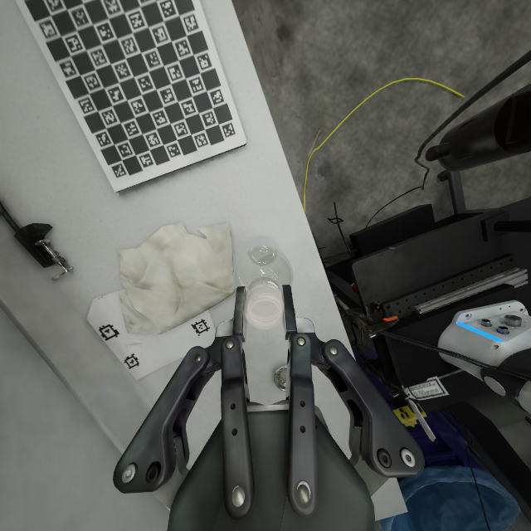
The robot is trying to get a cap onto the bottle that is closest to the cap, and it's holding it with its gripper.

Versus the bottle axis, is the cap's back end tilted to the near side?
no
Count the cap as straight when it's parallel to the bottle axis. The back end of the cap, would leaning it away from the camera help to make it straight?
No
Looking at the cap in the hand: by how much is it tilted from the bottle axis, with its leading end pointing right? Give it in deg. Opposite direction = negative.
0
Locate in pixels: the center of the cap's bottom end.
x=264, y=300
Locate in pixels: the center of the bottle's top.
x=263, y=294
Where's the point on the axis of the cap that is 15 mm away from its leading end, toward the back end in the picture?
x=264, y=310
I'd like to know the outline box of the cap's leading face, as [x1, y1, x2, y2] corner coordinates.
[245, 283, 282, 315]
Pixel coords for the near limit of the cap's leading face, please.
x=264, y=283
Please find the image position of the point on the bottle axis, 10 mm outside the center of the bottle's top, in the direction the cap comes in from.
x=263, y=298
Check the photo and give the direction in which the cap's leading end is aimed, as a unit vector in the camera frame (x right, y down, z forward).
[-0.02, -0.33, 0.94]
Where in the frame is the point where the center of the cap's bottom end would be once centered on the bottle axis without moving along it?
x=263, y=299
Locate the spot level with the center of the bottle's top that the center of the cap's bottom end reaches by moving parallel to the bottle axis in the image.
x=264, y=294
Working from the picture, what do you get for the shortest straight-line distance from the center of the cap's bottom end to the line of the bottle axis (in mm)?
0.5 mm
